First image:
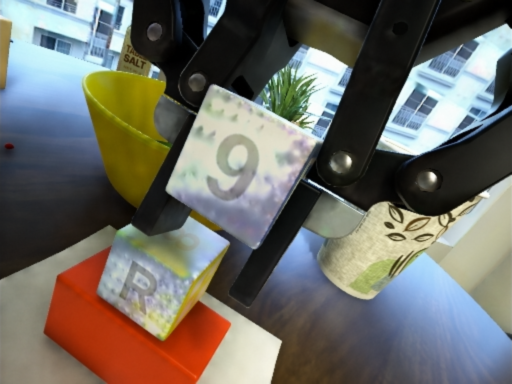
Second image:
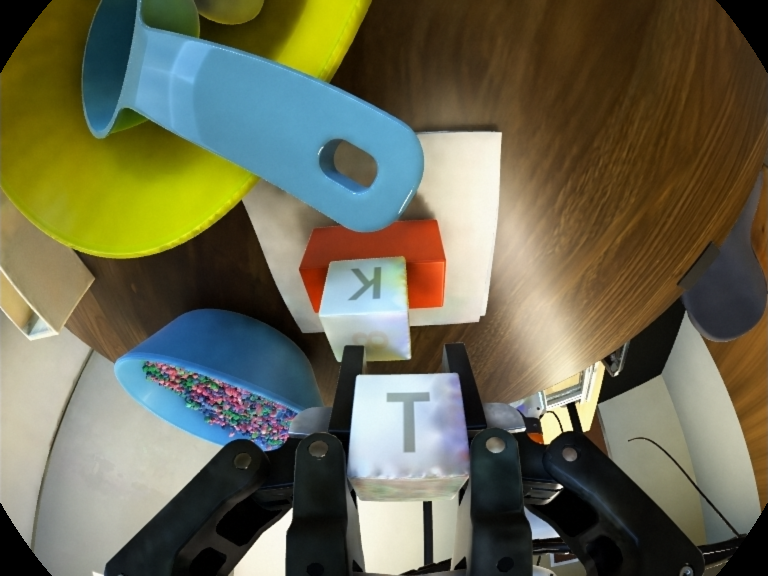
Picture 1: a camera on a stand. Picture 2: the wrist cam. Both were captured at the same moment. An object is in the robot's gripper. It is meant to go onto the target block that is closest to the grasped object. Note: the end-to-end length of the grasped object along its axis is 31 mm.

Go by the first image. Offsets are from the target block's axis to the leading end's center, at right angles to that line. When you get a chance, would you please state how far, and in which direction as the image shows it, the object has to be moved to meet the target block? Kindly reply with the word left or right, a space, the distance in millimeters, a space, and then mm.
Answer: left 11.1 mm
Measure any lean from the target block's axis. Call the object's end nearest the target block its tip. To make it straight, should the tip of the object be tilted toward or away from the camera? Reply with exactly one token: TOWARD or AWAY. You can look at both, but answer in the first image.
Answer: AWAY
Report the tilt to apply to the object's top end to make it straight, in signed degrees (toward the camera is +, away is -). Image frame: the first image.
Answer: +6°
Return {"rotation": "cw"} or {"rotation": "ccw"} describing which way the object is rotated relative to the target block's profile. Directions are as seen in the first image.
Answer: {"rotation": "cw"}
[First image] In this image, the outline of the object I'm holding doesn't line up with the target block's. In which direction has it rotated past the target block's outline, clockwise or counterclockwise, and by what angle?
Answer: Clockwise, 3°.
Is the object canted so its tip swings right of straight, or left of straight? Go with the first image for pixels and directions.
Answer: Left
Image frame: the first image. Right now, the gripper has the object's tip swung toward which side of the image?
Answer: Left
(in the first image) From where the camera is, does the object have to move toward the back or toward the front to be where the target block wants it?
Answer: back
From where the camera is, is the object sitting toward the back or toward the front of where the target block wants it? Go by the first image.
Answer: front
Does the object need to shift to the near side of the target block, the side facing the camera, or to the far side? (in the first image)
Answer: far
